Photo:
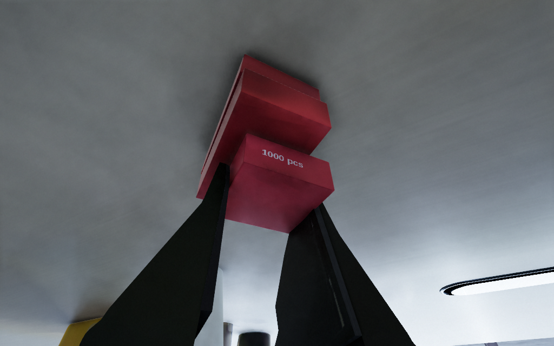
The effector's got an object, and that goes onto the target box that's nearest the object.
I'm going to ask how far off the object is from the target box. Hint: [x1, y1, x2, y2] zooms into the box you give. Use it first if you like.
[120, 20, 390, 290]
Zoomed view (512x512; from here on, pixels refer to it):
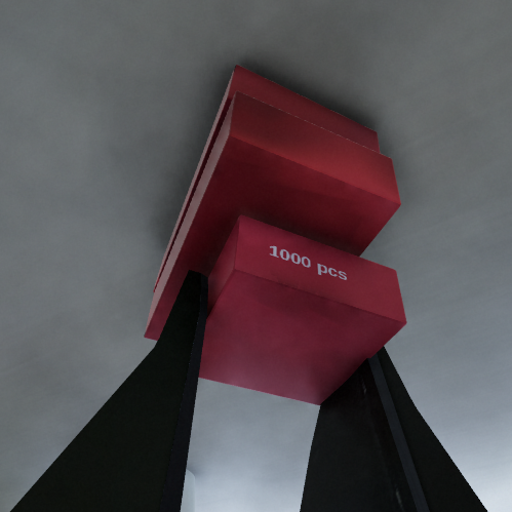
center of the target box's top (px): (254, 281)
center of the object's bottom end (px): (285, 296)
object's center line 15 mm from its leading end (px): (285, 344)
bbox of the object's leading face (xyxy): [186, 212, 396, 356]
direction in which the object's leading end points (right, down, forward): [-0.01, -0.74, 0.67]
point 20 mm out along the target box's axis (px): (249, 347)
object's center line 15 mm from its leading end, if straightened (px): (285, 344)
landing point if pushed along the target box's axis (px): (285, 291)
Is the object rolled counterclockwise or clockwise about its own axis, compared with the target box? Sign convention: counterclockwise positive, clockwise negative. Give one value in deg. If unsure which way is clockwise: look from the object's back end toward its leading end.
0
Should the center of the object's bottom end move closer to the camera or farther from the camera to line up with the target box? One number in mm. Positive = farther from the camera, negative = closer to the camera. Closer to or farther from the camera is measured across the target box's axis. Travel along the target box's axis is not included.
-3.5
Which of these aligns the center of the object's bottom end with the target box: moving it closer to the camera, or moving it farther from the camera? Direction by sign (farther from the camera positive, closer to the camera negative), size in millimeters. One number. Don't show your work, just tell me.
-3.5
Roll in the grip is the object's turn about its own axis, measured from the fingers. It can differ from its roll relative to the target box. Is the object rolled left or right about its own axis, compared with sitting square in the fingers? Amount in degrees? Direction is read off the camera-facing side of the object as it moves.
0°
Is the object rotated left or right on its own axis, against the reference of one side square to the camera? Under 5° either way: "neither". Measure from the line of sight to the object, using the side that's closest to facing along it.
right
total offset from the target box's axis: 8.8 mm
